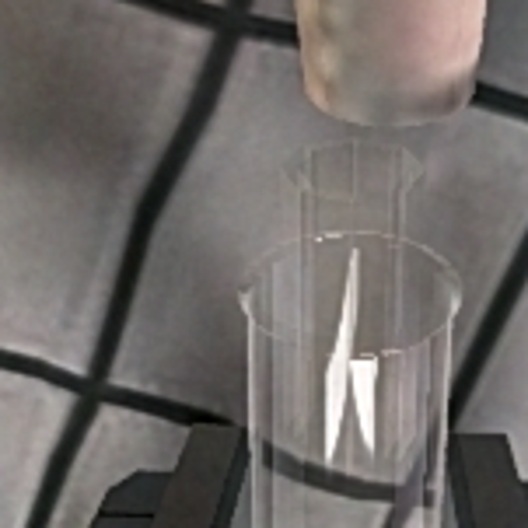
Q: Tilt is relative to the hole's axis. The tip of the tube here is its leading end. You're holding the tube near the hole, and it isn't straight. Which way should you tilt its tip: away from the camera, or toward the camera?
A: toward

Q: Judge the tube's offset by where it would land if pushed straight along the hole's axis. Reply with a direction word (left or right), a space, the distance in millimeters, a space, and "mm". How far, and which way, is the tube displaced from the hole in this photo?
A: left 3 mm
